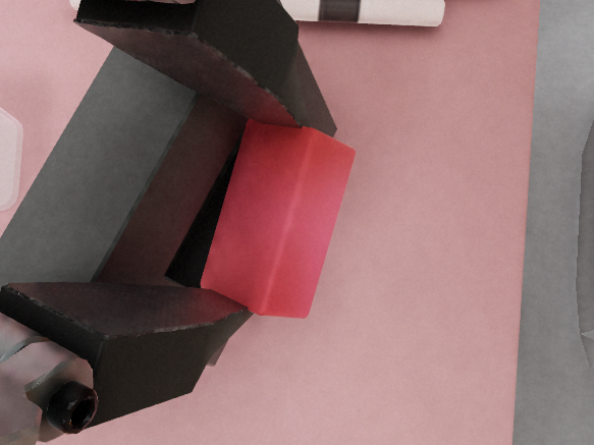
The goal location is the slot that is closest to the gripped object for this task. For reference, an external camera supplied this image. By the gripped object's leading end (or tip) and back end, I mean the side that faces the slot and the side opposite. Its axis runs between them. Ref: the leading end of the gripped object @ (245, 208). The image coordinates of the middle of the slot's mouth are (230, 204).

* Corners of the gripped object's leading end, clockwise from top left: (246, 115), (290, 135), (244, 293), (196, 287)
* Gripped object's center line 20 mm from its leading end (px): (311, 227)
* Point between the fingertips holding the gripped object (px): (274, 217)
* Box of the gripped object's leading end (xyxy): [196, 115, 290, 293]
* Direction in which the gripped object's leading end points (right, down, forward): [-0.66, -0.21, 0.72]
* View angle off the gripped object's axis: 45°
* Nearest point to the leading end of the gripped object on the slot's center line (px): (244, 210)
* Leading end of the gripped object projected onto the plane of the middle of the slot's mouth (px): (230, 202)
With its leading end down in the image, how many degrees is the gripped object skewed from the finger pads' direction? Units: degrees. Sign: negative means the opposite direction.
0
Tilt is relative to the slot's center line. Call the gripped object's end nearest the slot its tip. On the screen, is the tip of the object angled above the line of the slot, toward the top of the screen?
No
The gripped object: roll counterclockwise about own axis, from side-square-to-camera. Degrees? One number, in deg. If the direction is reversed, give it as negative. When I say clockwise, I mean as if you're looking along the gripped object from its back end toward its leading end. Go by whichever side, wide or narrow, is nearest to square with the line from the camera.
0
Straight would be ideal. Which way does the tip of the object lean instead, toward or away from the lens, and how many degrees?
Away from the lens, 17°
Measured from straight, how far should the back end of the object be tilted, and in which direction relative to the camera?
17°, away from the camera
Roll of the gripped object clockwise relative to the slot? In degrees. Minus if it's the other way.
-15
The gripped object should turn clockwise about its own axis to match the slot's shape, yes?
Yes
